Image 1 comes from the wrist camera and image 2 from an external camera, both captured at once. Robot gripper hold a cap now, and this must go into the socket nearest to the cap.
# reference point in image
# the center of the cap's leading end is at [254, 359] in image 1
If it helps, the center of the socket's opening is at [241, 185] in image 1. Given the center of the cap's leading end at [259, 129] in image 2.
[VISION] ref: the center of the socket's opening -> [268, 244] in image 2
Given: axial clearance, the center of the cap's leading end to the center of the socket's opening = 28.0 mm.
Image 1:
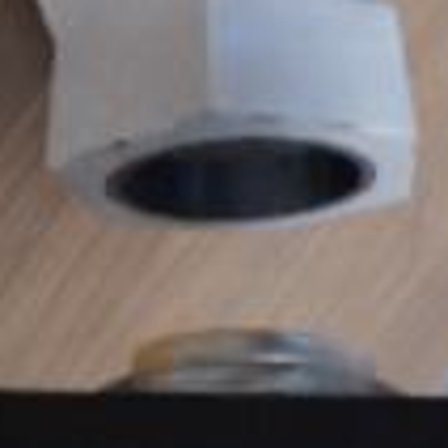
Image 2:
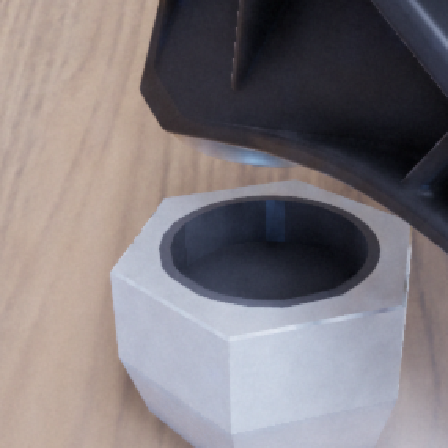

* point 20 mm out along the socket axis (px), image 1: [247, 304]
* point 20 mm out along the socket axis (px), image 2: [267, 164]
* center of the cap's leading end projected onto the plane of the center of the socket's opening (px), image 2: [260, 242]
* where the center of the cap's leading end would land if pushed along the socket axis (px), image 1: [245, 188]

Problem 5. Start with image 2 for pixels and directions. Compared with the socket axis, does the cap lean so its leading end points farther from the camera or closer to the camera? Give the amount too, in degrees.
farther, 1°

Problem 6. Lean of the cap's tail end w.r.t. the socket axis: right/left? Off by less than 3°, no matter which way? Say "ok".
right

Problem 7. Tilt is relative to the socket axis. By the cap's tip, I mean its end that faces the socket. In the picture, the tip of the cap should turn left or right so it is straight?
right
